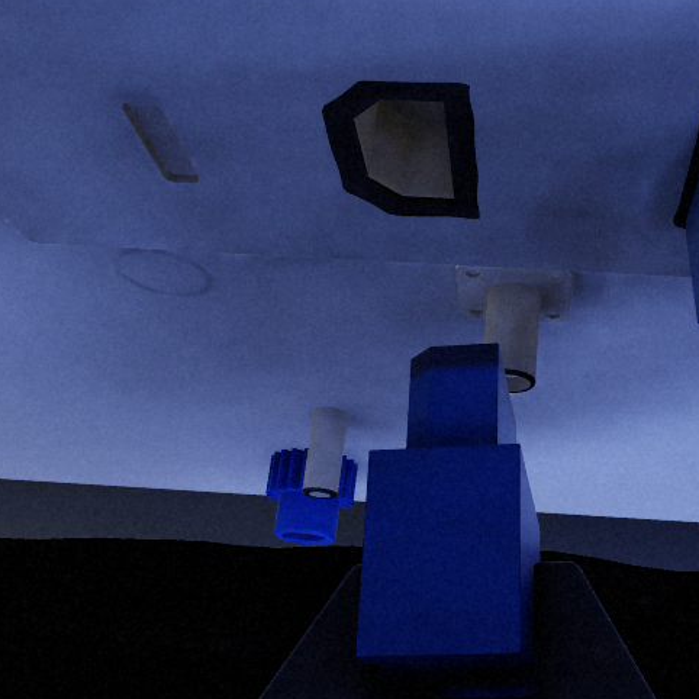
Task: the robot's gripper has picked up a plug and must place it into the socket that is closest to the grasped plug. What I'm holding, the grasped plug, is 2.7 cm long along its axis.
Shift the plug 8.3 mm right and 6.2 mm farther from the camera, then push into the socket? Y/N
No. That move goes the wrong way. Tilt the plug's back end 3° left and 5° farther from the camera, pivoting on its leading end. Move the plug 8.3 mm left and 6.2 mm farther from the camera. Then push it straight in.
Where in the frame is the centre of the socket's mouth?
[407, 154]
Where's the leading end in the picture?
[465, 388]
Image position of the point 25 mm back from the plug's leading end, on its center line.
[460, 659]
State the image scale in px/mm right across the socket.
9.2
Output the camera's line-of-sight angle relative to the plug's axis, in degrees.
63°
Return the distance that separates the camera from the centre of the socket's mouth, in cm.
10.7 cm
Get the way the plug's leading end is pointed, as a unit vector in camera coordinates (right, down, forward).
[0.00, -0.91, 0.42]
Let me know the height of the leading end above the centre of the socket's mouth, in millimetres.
29.2 mm
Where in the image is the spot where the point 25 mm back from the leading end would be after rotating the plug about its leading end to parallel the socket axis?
[441, 662]
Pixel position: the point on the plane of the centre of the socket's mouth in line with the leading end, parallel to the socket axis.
[488, 129]
